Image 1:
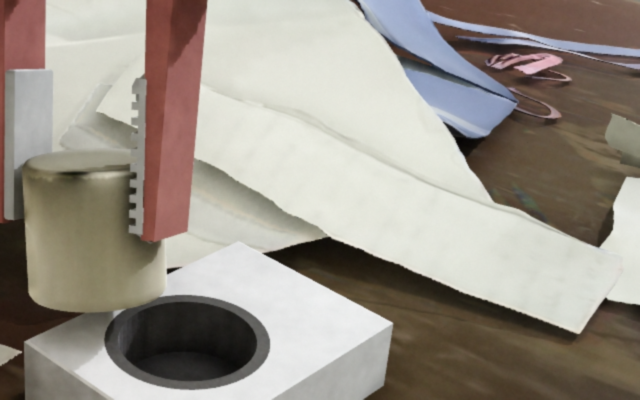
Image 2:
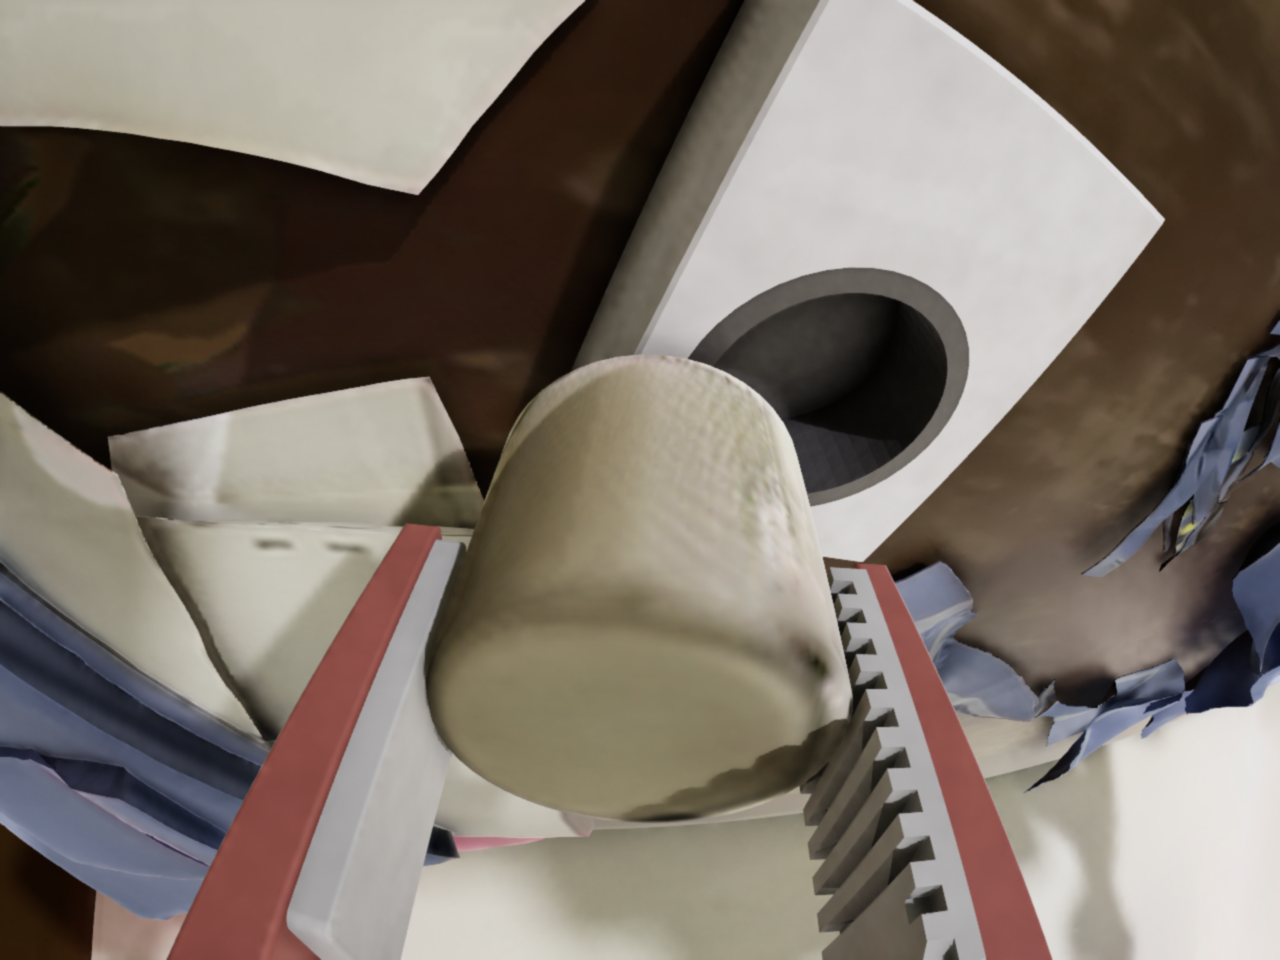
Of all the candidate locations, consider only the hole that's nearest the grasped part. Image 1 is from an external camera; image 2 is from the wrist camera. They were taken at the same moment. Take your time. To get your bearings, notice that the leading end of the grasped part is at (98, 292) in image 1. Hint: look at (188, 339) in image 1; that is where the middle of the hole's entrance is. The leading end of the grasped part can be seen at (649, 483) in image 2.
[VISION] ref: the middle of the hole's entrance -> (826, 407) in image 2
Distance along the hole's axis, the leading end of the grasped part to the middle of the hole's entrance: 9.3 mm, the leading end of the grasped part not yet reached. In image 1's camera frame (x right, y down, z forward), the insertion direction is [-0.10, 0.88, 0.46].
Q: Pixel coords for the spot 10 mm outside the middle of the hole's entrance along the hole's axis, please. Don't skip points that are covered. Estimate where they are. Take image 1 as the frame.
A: (189, 309)
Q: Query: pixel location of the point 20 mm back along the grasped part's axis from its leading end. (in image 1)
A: (95, 223)
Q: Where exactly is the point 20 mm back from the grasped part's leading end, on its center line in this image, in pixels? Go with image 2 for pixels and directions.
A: (643, 598)
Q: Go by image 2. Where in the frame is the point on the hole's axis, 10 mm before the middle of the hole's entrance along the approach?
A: (849, 457)
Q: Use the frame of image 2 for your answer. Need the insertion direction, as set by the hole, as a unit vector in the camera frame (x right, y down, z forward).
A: [-0.12, -0.75, 0.65]
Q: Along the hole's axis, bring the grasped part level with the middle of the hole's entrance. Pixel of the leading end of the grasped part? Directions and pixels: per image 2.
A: (641, 432)
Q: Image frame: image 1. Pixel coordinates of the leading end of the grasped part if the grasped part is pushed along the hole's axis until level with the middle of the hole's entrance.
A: (98, 320)
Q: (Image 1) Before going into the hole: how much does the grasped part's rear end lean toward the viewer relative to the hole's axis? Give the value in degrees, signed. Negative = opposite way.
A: -14
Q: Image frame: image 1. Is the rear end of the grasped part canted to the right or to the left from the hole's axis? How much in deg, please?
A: left, 4 degrees
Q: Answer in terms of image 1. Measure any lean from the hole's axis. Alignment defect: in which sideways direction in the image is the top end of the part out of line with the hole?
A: Left
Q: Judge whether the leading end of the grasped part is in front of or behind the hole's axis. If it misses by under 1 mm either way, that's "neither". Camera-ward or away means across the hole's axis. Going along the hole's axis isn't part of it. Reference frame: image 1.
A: behind
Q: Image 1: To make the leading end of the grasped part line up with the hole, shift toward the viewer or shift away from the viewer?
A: toward
